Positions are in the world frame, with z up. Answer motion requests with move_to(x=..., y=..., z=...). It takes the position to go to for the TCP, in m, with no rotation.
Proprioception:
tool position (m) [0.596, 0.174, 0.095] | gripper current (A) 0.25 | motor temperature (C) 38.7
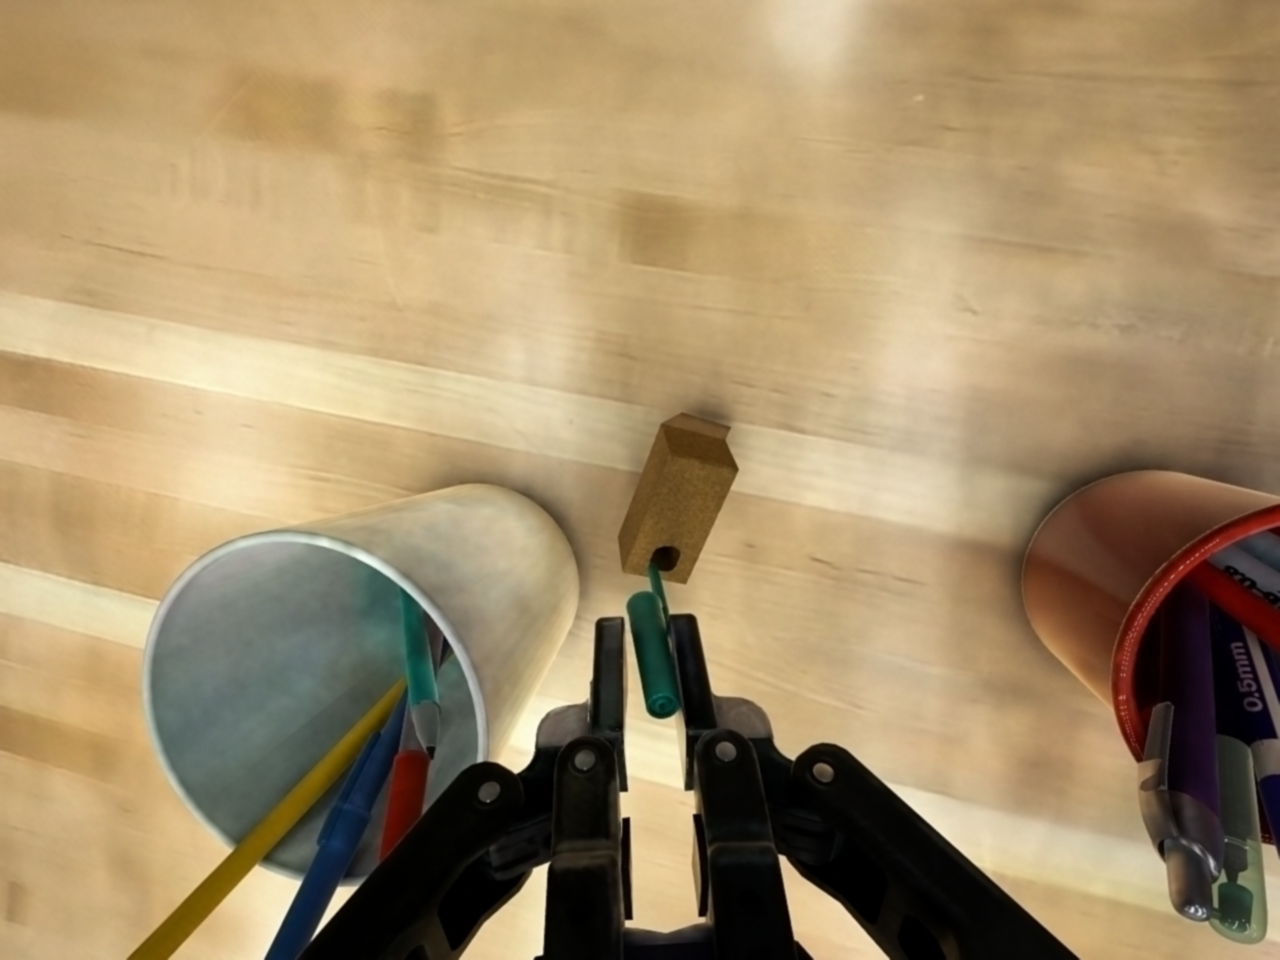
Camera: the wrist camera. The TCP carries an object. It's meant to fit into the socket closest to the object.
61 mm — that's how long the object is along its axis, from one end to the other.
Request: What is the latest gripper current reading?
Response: 0.25 A
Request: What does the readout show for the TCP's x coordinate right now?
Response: 0.596
